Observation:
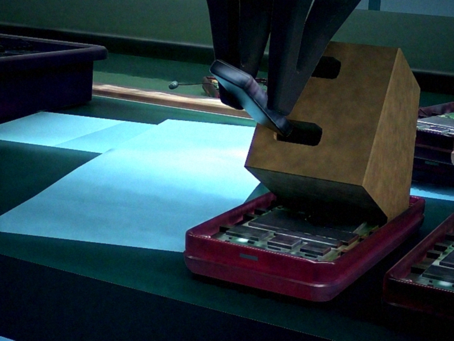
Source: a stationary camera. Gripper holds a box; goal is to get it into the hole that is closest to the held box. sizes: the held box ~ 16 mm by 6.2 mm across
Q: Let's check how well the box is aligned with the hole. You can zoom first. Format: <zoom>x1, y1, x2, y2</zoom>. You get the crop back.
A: <zoom>190, 20, 350, 180</zoom>
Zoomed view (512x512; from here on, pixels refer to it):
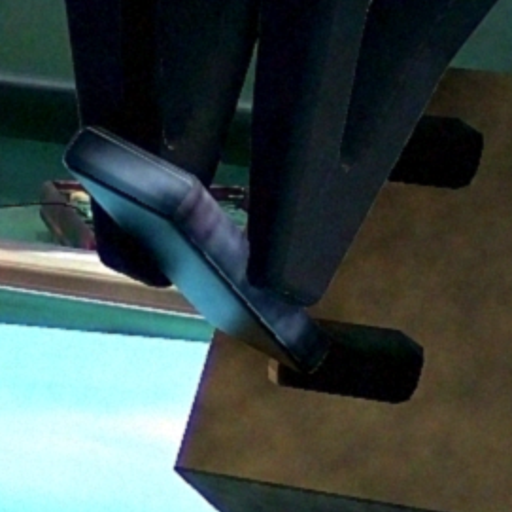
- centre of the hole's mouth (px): (346, 359)
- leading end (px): (271, 333)
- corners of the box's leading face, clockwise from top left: (230, 284), (339, 342), (314, 383), (205, 324)
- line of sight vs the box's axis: 29.0°
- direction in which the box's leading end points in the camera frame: [0.37, 0.32, 0.87]
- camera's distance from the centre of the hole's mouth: 34.3 cm
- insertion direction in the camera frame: [0.38, 0.33, 0.86]
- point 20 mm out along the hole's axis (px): (288, 291)
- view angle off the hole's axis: 28.7°
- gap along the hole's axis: 4 mm
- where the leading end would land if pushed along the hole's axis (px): (283, 346)
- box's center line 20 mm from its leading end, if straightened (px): (210, 264)
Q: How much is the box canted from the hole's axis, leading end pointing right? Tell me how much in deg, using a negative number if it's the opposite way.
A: -0.8
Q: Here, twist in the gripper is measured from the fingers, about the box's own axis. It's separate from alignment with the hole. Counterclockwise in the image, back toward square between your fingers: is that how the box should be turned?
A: Yes
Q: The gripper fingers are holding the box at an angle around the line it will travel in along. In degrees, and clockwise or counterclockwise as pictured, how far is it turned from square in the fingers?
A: 18.9 degrees, clockwise
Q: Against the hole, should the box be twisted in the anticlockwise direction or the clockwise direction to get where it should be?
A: anticlockwise
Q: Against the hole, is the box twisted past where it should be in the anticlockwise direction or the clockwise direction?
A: clockwise
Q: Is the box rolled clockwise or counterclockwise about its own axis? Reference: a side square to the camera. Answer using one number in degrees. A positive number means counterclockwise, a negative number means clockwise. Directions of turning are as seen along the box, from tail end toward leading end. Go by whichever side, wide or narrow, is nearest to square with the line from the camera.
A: 18.0
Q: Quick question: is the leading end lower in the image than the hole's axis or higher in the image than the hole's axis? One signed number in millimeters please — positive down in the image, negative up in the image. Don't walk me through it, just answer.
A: -3
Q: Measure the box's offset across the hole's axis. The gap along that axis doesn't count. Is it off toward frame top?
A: Yes
